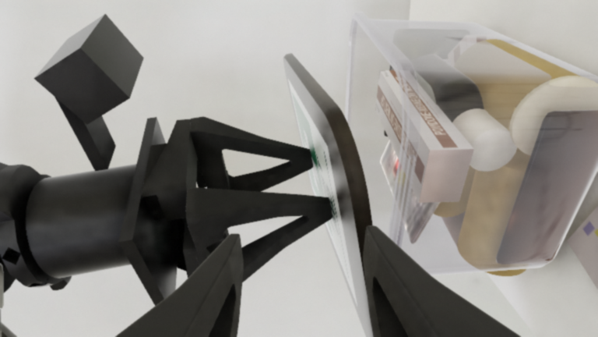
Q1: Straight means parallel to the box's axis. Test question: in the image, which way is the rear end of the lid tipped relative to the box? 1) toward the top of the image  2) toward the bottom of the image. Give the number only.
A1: 2
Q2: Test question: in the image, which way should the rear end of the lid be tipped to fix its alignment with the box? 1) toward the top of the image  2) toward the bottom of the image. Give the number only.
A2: 1
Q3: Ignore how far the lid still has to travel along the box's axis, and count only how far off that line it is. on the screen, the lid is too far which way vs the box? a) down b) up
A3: a
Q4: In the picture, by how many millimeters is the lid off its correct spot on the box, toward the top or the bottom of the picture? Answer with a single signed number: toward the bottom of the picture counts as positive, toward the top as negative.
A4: +27.7 mm
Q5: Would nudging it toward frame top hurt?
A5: No
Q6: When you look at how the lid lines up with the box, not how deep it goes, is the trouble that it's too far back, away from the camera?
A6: No
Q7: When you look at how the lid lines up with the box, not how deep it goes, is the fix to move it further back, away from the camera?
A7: Yes
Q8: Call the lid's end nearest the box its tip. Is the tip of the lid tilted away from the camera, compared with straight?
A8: Yes
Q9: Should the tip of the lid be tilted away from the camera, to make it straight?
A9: No
